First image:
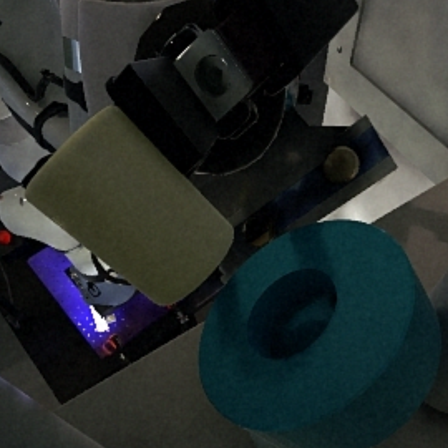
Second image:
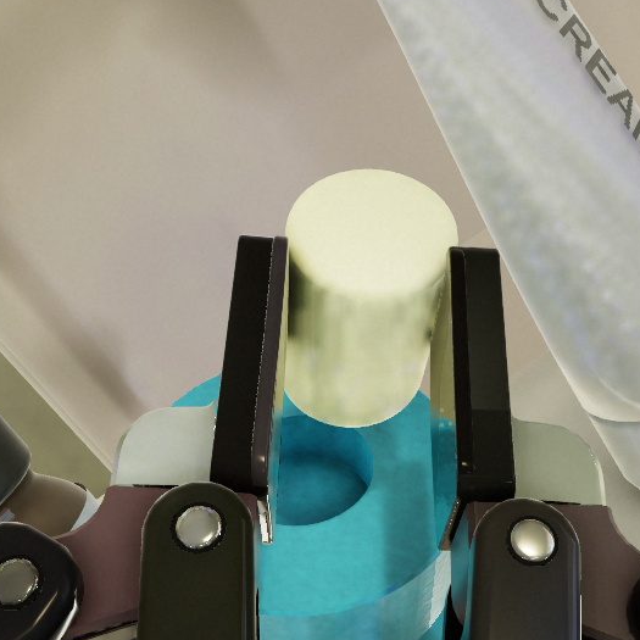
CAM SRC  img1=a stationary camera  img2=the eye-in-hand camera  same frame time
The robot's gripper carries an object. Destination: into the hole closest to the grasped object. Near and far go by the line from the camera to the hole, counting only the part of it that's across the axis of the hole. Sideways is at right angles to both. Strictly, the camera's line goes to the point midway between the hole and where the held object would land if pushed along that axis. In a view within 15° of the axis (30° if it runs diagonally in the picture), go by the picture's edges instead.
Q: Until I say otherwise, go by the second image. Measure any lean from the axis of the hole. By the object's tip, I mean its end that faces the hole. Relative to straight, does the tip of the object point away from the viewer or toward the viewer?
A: away
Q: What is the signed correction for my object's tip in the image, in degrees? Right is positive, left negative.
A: 3°
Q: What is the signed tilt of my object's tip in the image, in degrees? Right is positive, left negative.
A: -3°
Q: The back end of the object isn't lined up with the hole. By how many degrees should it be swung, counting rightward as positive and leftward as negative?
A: -3°
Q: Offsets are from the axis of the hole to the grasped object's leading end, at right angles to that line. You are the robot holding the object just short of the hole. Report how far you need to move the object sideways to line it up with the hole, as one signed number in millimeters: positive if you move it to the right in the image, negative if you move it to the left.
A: -9.3 mm
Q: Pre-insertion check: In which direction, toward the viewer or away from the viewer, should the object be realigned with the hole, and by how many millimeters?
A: Away from the viewer, 1.3 mm
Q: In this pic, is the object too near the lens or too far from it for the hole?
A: Too near
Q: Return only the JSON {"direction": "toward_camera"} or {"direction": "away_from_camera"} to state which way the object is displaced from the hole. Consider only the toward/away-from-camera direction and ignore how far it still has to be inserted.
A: {"direction": "toward_camera"}
